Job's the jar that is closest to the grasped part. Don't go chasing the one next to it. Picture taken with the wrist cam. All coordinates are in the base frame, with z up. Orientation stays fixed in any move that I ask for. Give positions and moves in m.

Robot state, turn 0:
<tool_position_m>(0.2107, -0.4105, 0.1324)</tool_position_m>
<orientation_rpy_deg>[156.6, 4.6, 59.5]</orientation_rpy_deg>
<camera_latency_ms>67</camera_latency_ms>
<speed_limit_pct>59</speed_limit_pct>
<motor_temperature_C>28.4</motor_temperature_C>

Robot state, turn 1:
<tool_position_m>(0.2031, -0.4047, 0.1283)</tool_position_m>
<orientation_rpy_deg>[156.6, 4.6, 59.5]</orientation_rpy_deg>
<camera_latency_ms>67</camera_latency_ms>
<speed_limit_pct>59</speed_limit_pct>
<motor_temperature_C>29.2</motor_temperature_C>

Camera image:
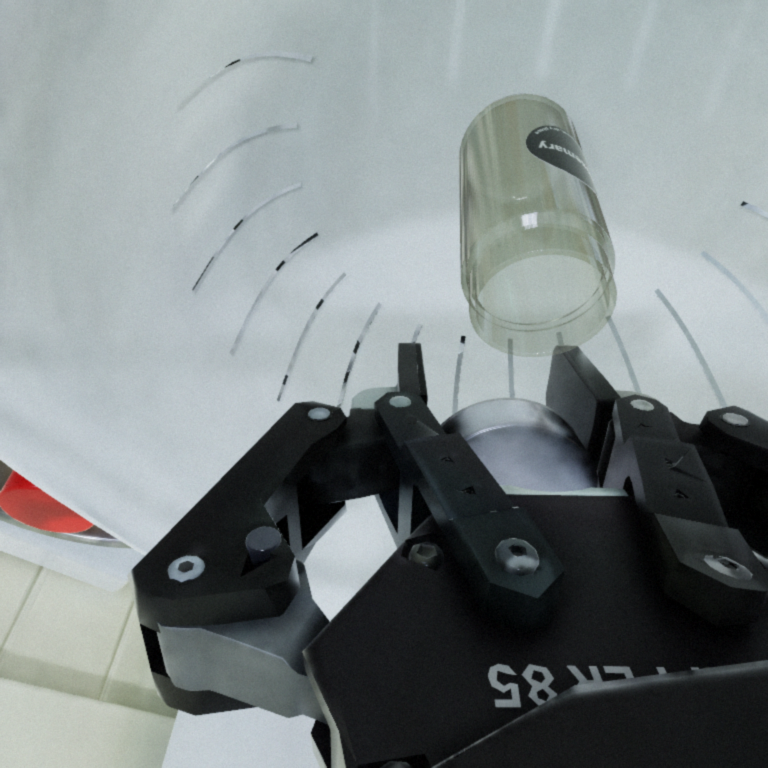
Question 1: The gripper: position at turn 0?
(0.2107, -0.4105, 0.1324)

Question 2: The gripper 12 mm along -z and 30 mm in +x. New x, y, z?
(0.2331, -0.4047, 0.1163)

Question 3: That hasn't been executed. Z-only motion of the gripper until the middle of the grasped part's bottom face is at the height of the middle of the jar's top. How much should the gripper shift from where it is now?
(0.0000, 0.0000, -0.0336)
